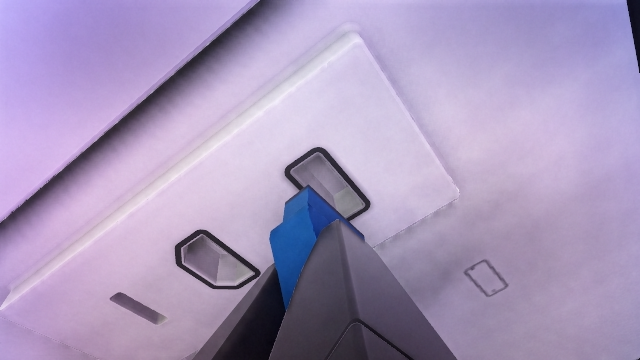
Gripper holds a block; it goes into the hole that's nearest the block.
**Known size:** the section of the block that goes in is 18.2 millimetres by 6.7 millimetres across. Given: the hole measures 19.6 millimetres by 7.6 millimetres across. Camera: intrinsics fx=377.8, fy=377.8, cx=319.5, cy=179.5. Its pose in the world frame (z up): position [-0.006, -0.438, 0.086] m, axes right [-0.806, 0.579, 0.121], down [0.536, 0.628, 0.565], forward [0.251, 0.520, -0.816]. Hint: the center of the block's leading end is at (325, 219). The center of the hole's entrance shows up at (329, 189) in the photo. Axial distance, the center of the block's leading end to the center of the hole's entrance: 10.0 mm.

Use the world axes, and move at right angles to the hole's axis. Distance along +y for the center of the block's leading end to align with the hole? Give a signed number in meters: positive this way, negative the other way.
0.0008
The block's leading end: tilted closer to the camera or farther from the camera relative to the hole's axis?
farther
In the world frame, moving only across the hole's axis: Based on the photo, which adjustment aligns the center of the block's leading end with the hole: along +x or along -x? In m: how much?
-x, 0.0021 m
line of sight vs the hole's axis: 37°
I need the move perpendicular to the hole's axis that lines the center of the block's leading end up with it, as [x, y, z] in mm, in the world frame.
[-2.1, 0.8, 0.0]
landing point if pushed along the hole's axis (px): (320, 192)
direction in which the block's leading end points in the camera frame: [0.00, -0.53, 0.85]
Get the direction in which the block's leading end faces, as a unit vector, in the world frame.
[-0.06, 0.11, -0.99]
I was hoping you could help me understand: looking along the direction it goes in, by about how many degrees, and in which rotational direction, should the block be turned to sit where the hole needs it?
6° clockwise
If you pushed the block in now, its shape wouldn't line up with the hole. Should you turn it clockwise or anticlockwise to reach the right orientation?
Turn it clockwise.
